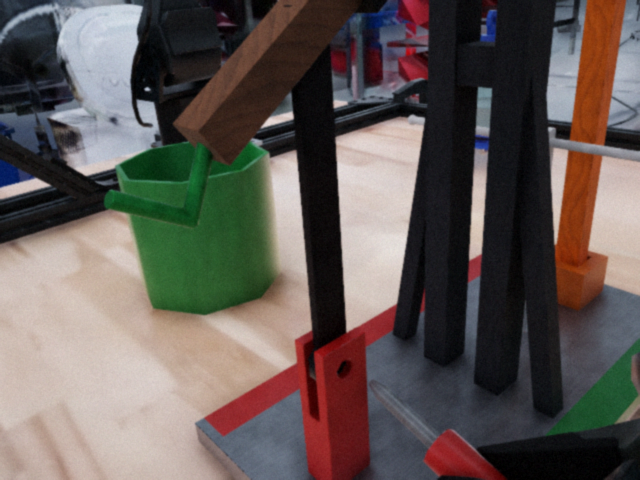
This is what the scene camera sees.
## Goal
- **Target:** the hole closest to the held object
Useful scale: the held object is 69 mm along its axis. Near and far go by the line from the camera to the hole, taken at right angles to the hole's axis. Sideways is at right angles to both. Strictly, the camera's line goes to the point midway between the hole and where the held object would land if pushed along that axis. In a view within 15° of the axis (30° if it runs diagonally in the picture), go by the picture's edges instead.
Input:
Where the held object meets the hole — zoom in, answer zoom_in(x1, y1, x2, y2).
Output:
zoom_in(320, 330, 440, 450)
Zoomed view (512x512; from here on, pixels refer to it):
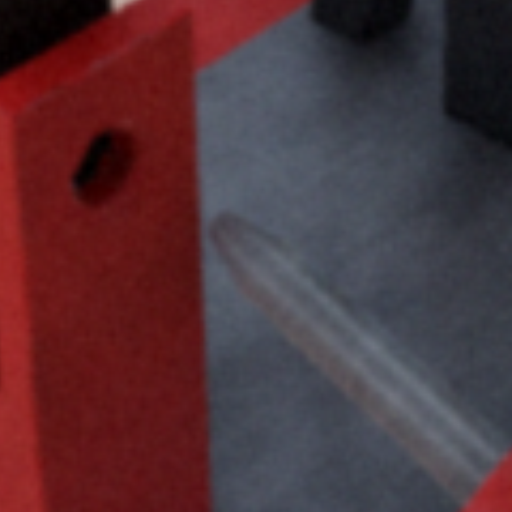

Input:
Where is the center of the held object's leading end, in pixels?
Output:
(215, 220)

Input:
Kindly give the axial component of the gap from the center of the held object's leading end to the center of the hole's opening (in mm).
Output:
8.2 mm

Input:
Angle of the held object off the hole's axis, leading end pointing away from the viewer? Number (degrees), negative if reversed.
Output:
-11

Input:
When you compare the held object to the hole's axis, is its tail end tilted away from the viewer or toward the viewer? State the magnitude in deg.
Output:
away, 11°

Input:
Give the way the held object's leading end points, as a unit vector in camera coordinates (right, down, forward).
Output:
[-0.65, -0.51, 0.57]

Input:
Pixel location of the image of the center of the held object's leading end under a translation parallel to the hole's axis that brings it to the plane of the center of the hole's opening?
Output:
(149, 179)

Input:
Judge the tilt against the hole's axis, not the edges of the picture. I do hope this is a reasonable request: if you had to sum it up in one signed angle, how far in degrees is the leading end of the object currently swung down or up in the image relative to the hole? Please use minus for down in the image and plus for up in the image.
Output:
+10°

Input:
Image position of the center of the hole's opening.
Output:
(111, 171)

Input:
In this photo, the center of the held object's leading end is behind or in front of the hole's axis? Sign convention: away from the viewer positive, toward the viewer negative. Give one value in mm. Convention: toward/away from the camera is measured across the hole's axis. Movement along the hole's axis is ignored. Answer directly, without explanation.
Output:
5.6

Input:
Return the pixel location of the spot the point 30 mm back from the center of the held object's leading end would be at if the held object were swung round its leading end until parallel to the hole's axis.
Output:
(490, 392)
